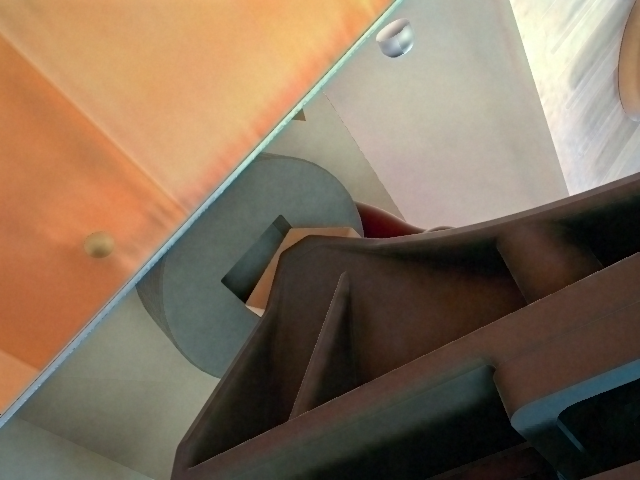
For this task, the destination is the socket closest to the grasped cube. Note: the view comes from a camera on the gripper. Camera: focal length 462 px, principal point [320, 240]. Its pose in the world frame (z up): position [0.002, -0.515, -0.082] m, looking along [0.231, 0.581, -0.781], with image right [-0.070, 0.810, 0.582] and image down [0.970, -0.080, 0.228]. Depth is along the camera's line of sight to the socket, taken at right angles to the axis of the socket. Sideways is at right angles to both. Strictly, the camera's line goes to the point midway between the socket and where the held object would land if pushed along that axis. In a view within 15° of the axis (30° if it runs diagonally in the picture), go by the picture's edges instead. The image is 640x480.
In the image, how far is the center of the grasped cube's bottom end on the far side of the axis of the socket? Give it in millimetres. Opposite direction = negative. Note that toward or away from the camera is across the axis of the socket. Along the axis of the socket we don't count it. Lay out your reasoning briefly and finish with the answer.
Leading end at [298, 290], socket at [277, 274]
Gap along the axis ≈ 11.3 mm
Pushed straight in, it lands at [281, 279]
Its miss has a component of 6.0 px to the far side
Scale that way ≈ 2.33 px/mm
Offset = 6.0 / 2.33 = 2.6 mm
=> 2.6

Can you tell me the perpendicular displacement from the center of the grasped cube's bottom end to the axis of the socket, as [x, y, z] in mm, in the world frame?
[-2.4, -1.6, 0.0]

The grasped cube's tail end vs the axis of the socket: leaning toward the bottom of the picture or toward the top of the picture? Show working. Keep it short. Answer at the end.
Leading end at [298, 290]
10 mm back along its center line: [317, 292]
If it were straight, that would be at [316, 299]
The difference has a component of 6.9 px toward the top of the picture
At about 3.21 px/mm, that's 6.9 / 3.21 = 2.1 mm
Its tail end leans asin(2.1 / 10) = 12° that way, so its leading end points toward the bottom of the picture
=> Up

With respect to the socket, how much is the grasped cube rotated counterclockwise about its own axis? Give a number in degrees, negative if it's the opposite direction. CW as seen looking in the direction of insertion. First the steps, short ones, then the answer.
Across its leading end, its midline runs from [276, 329] to [318, 253]
Matched to the socket, that would run from [274, 326] to [321, 255]
So it's rolled about 5° counterclockwise
=> 5

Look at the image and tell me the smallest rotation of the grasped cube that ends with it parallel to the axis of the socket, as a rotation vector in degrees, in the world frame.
[3, 13, 0]

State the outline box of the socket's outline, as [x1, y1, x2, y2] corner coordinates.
[219, 213, 326, 331]

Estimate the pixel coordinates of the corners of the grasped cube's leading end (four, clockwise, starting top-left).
[290, 227], [345, 277], [306, 350], [243, 305]

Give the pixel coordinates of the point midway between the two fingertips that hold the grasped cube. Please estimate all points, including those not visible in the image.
[328, 272]

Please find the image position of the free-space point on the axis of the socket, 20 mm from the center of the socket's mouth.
[310, 292]

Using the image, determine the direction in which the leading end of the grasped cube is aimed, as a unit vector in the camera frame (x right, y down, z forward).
[-0.63, -0.01, 0.78]

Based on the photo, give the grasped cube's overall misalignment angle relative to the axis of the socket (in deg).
13
